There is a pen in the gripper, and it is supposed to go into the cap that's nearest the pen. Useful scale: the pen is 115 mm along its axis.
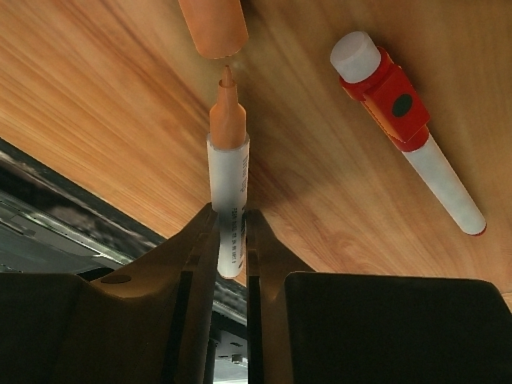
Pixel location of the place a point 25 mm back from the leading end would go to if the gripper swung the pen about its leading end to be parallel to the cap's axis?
(249, 136)
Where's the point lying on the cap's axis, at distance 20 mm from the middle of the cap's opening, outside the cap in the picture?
(242, 107)
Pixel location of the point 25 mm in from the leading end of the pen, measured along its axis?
(228, 139)
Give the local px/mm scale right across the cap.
4.2
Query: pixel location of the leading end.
(227, 65)
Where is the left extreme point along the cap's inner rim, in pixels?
(201, 51)
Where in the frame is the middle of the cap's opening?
(222, 43)
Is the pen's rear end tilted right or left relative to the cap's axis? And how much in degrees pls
15 degrees left
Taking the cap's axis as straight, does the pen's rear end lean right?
no
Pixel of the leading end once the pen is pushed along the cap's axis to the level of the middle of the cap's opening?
(221, 49)
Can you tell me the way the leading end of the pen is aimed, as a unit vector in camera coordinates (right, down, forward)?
[0.05, -0.60, -0.79]
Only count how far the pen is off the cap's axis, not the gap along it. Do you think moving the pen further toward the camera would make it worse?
Yes
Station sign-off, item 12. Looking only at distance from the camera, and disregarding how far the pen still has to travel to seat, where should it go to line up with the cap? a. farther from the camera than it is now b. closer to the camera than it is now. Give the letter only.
a
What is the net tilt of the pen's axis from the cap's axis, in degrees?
15
